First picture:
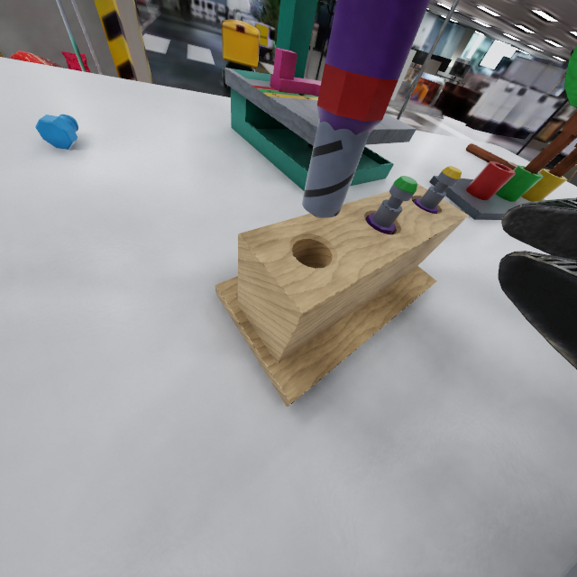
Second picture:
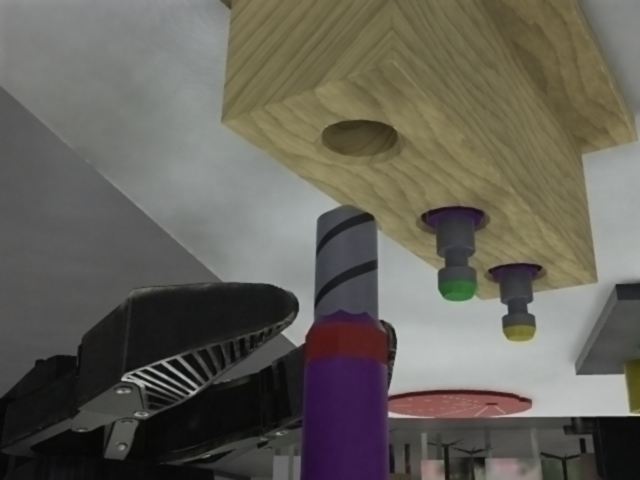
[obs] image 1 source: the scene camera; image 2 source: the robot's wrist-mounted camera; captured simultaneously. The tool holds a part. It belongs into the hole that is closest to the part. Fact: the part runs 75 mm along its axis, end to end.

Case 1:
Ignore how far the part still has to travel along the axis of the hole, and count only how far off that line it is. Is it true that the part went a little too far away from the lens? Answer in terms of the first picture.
No
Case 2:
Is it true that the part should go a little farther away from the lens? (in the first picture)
Yes
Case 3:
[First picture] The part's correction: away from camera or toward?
Away from the camera.
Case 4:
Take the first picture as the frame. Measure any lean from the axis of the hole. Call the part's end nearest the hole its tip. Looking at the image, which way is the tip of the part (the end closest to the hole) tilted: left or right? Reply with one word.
right
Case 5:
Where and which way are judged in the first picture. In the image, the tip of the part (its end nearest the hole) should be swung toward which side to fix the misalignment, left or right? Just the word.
left
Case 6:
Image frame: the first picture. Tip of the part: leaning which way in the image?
Right
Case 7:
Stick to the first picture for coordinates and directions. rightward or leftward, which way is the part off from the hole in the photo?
leftward
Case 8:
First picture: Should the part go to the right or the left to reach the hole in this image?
The right
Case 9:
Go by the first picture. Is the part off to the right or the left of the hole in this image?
The left
